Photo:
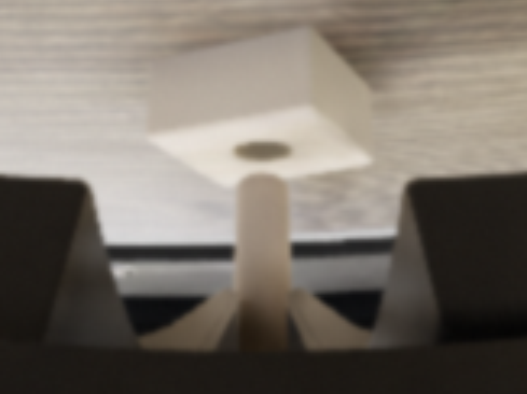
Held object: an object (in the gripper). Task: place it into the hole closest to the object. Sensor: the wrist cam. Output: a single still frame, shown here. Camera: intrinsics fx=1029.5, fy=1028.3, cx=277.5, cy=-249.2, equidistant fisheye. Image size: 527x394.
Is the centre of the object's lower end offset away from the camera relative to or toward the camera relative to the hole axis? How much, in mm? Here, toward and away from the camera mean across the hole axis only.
Away, 0.4 mm
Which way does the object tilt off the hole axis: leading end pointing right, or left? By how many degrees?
0°
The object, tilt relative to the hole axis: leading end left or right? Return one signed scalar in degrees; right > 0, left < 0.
0
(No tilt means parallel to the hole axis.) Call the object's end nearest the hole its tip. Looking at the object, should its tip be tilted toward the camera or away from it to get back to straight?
toward
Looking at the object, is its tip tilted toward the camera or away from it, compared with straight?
away
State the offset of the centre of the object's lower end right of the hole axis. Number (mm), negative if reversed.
-0.1
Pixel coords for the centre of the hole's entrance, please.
(263, 153)
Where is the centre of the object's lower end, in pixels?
(262, 187)
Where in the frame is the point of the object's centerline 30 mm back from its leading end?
(261, 338)
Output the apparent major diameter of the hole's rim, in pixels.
58 px
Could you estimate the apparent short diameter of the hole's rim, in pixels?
20 px
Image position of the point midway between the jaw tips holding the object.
(260, 310)
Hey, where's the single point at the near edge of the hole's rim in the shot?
(262, 142)
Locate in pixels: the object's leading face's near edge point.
(262, 170)
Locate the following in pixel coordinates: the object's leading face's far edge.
(262, 202)
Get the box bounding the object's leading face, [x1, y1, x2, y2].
[236, 170, 289, 202]
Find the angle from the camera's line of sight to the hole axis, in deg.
69°
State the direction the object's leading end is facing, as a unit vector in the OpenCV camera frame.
[0.00, -0.46, 0.89]
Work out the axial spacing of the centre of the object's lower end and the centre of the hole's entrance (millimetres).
6.1 mm
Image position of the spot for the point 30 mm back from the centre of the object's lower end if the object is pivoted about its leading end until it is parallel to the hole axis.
(263, 360)
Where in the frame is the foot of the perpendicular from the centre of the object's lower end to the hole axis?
(263, 186)
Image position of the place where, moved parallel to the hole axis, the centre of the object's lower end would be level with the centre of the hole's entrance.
(262, 153)
